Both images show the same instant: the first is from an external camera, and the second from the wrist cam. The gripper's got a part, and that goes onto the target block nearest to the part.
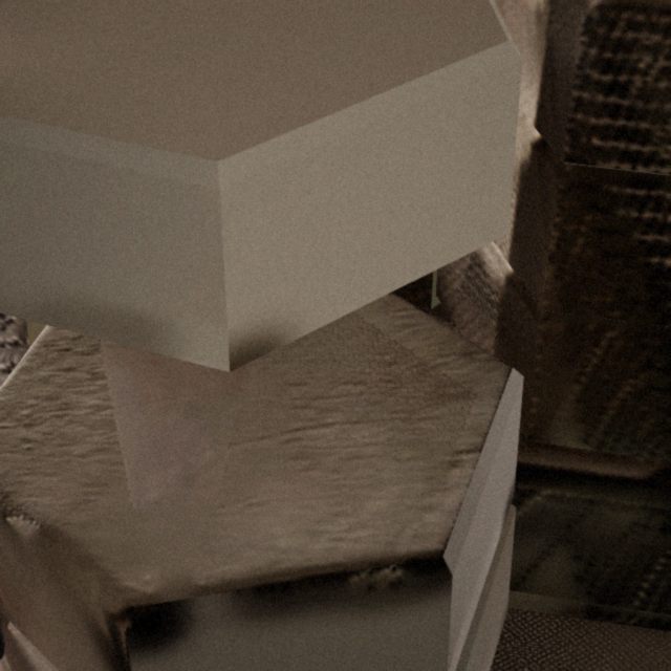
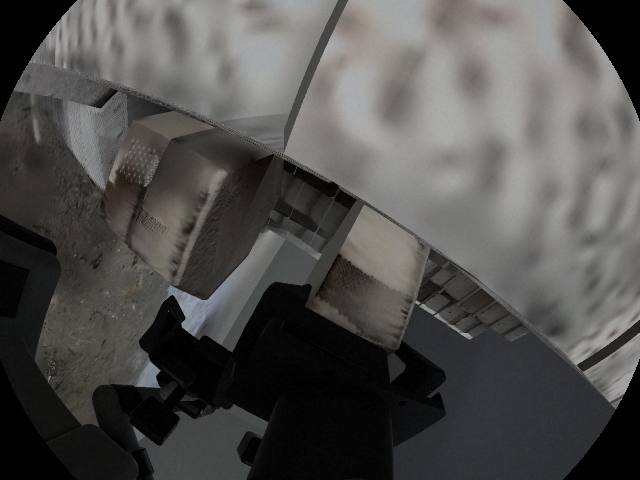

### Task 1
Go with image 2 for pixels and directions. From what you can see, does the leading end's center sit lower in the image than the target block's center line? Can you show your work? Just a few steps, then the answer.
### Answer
Leading end at (315, 272), target block at (240, 228)
Gap along the axis ≈ 102.1 mm
Pushed straight on, it lands at (238, 225)
Its miss has a component of 1.3 px up in the image
Scale that way ≈ 0.85 px/mm
Offset = 1.3 / 0.85 = 1.5 mm
So: No
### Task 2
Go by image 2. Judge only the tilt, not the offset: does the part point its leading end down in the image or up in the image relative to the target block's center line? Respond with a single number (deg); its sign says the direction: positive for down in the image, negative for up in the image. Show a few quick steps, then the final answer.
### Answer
Leading end at (315, 272)
50 mm back along its center line: (353, 294)
If it were straight, that would be at (354, 294)
The difference has a component of 0.5 px down in the image
At about 0.9 px/mm, that's 0.5 / 0.9 = 0.6 mm
Its back end leans asin(0.6 / 50) = 1° that way, so its leading end points up in the image
So: -1
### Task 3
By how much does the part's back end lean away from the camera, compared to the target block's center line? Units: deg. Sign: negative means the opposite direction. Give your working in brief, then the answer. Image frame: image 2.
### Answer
If it were straight, the part would be seen about 92° from end-on
It's seen about 93° from end-on
Its back end leans 93 - 92 = 1° away from the camera, so its leading end points towards the camera
So: 1
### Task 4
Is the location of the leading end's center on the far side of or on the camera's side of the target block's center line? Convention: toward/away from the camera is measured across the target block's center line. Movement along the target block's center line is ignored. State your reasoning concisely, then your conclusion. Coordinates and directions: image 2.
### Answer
Image 2: leading end at (315, 272), target block at (240, 228)
Image 1: leading end at (197, 169), target block at (241, 406)
Let g be the gap along the axis, d the offset away from image 2's camera, and s the offset downward in image 2
s ≈ -1.5 mm
In image 2 it looks 92.1 mm out along the axis: 0.95 g + 0.32 d = 92.1
In image 1 it looks -11.0 mm across the axis (right is positive): 0.81 d - 0.58 s = -11.0
Solving: g = 101.9 mm, d = -14.7 mm
So: Camera's side
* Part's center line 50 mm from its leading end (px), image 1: (189, 43)
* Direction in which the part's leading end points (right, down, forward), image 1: [0.00, 0.78, 0.63]
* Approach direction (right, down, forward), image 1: [0.01, 0.79, 0.61]
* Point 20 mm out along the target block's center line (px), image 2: (254, 237)
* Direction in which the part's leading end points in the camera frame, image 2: [-0.86, -0.52, 0.00]
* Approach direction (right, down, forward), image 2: [-0.86, -0.51, 0.01]
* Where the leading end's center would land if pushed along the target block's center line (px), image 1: (212, 391)
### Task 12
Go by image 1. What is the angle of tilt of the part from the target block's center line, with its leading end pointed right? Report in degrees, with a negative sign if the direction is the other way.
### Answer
0
